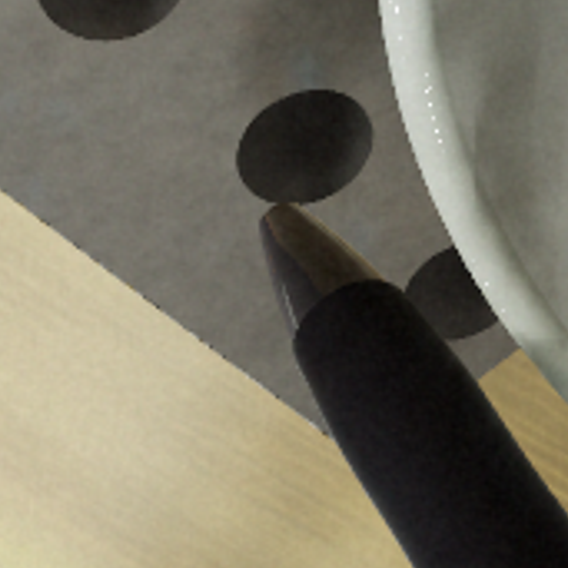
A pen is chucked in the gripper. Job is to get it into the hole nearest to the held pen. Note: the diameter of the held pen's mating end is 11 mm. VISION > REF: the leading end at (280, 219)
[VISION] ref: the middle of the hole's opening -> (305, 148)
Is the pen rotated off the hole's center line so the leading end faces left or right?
Left
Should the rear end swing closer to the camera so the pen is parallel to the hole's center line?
Yes
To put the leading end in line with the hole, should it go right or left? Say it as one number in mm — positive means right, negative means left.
+4.3
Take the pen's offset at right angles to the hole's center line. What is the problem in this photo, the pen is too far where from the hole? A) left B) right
A
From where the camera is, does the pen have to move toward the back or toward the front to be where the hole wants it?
back
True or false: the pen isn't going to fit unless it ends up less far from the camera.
False
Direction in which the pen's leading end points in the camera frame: [-0.39, -0.62, 0.68]
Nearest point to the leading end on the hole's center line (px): (336, 215)
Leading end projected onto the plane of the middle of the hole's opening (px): (251, 152)
